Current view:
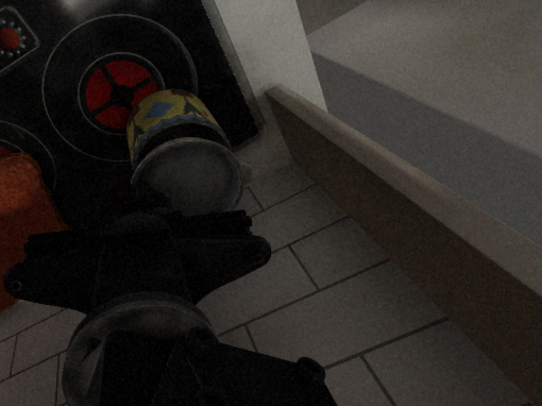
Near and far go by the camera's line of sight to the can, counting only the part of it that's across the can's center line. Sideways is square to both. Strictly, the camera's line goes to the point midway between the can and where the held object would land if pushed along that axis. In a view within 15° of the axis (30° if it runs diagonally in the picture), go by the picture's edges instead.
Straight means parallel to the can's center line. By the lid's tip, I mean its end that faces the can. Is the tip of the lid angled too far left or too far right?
Too far right

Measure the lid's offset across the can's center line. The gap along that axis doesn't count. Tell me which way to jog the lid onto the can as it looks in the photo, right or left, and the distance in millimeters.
Right, 2.6 millimeters
